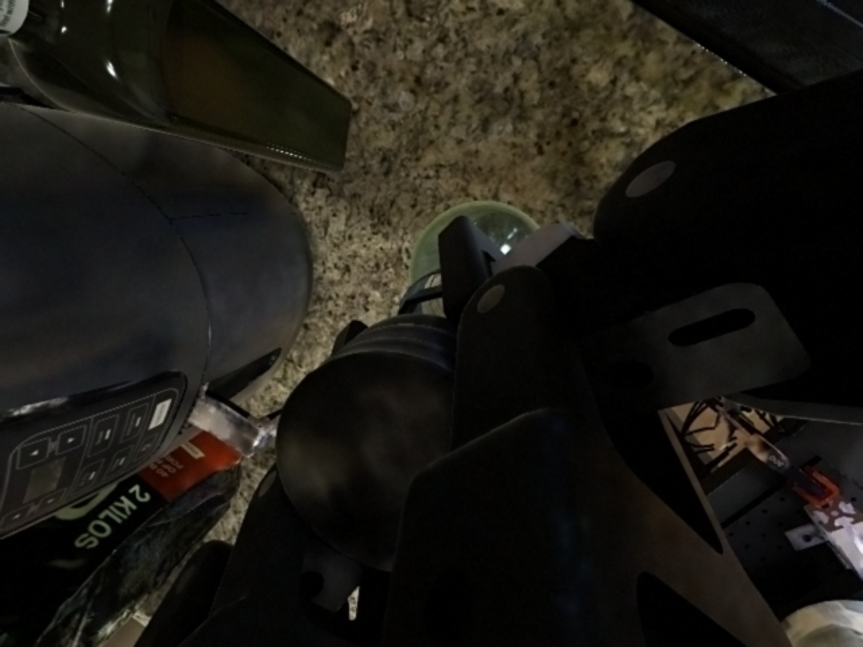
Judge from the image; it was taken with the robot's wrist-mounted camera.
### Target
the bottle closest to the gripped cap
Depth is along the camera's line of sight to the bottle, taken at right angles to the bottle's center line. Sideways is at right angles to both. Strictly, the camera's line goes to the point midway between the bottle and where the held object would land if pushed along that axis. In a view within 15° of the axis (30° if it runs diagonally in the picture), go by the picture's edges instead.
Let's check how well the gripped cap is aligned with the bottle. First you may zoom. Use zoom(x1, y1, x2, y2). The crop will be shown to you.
zoom(240, 240, 590, 590)
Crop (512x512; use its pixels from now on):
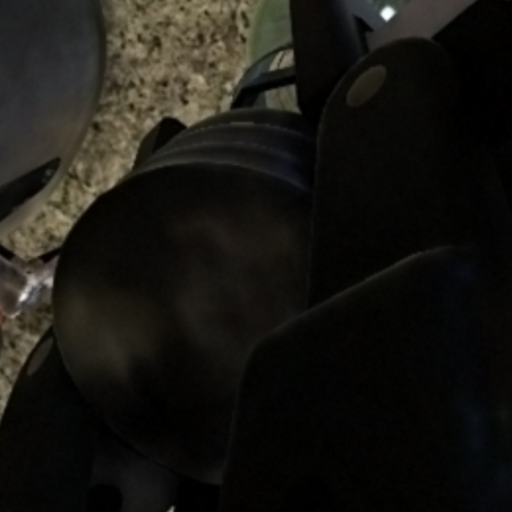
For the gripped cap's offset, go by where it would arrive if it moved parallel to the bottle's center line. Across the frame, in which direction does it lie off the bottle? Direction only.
right
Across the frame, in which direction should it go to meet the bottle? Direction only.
left
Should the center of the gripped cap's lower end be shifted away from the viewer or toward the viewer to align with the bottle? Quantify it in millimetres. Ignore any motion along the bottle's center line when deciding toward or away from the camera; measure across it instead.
2.2 mm away
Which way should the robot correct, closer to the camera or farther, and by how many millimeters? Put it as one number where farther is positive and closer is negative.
+2.2 mm
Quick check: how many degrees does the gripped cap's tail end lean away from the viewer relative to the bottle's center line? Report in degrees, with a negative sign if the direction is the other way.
1
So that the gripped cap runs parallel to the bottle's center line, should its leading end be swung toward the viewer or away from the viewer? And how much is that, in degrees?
1 deg away
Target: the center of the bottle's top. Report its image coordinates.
[287, 148]
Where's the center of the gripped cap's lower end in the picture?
[268, 237]
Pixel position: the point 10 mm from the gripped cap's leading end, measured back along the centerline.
[244, 288]
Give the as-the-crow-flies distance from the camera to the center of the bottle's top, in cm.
9.3 cm
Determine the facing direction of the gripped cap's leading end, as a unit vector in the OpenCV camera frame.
[0.20, -0.27, 0.94]
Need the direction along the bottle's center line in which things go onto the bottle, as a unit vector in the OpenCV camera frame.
[0.21, -0.25, 0.95]
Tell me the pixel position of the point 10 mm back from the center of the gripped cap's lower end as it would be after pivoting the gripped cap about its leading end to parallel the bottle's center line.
[243, 286]
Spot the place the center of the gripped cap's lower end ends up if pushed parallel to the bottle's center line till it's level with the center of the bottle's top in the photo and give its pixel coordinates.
[313, 149]
